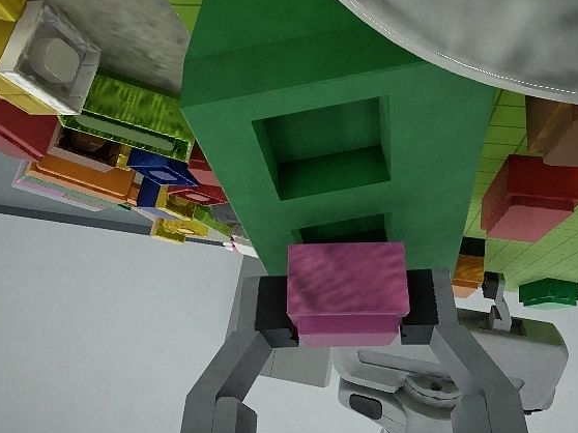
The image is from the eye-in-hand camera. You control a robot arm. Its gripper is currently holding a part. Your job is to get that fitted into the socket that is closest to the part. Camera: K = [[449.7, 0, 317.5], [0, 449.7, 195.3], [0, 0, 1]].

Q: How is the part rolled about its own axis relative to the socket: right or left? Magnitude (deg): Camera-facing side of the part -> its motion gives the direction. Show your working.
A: Across its leading end, its midline runs from (293, 260) to (396, 258)
Matched to the socket, that would run from (294, 262) to (397, 257)
So it's rolled about 5° right
Final answer: right, 5°
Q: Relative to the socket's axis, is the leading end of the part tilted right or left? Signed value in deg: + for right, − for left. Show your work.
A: Leading end at (345, 259)
20 mm back along its center line: (347, 326)
If it were straight, that would be at (356, 322)
The difference has a component of 9.6 px left
At about 3.52 px/mm, that's 9.6 / 3.52 = 2.7 mm
Its tail end leans asin(2.7 / 20) = 8° that way, so its leading end points right
Final answer: +8
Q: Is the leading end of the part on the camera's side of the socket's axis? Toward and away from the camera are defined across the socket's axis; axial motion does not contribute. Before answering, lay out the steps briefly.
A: Leading end at (345, 259), socket at (345, 246)
Gap along the axis ≈ 11.8 mm
Pushed straight in, it lands at (339, 227)
Its miss has a component of 19.2 px towards the camera
Scale that way ≈ 1.54 px/mm
Offset = 19.2 / 1.54 = 12.5 mm
Final answer: yes
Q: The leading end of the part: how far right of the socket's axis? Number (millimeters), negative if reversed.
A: -1.0
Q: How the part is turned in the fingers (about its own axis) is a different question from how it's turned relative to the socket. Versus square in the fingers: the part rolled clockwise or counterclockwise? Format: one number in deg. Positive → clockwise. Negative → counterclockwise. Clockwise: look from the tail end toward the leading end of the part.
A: +5
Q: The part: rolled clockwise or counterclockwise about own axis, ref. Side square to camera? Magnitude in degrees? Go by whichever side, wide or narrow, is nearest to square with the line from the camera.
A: clockwise, 1°
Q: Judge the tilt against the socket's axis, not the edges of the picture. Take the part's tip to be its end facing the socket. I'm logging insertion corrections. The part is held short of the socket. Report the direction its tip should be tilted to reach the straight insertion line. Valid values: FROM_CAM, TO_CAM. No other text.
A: FROM_CAM
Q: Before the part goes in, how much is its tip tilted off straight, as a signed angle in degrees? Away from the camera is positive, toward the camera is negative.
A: -10°
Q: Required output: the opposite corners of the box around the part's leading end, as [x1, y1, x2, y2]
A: [288, 241, 403, 274]
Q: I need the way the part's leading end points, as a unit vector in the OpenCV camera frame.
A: [-0.01, -0.90, 0.43]
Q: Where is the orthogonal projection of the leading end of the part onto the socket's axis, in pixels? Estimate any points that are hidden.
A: (351, 276)
